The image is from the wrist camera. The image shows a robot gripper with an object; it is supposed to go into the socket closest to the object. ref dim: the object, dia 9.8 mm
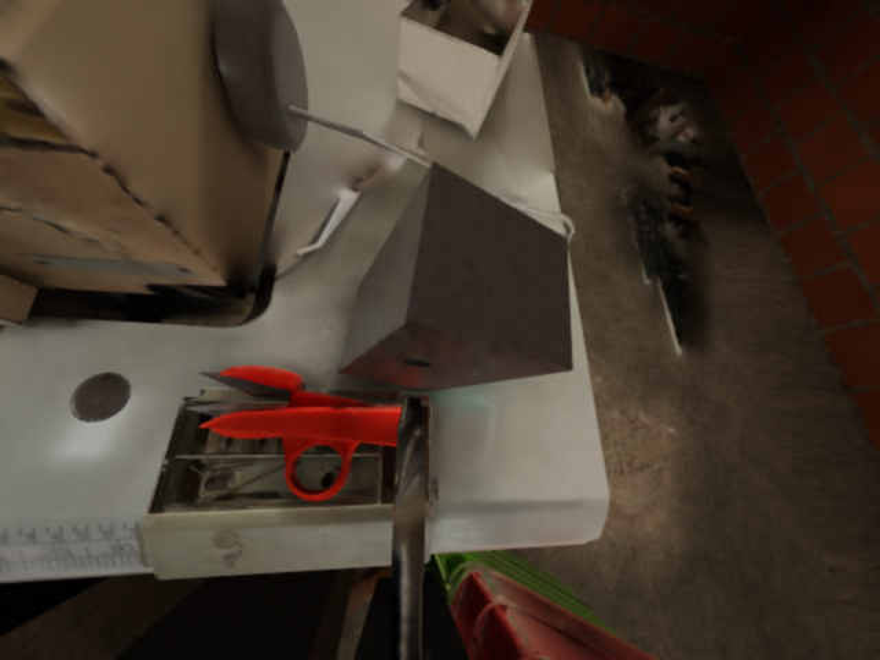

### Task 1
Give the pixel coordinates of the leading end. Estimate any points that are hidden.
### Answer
(412, 398)

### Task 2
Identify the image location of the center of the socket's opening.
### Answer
(417, 363)

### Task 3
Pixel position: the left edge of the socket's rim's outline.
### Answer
(402, 361)

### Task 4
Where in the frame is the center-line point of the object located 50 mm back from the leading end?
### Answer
(407, 568)

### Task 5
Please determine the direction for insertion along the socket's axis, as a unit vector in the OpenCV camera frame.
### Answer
[0.12, -0.93, 0.34]

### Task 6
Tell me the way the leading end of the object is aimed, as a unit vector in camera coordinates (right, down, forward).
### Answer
[-0.01, -0.94, 0.34]

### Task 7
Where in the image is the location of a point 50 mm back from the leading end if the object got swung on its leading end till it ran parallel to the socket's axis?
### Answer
(387, 567)

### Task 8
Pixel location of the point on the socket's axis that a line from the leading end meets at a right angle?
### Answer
(411, 398)

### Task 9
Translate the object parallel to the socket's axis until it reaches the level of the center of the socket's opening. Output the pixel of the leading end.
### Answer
(417, 362)

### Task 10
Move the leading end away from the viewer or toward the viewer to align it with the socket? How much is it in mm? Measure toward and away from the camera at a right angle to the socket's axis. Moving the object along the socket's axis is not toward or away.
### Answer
Can't tell exactly from this view: somewhere between 7 mm toward and 3 mm away. I'd look again from closer, or from another side.

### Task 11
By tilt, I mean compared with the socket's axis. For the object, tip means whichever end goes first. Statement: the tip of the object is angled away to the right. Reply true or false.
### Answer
false
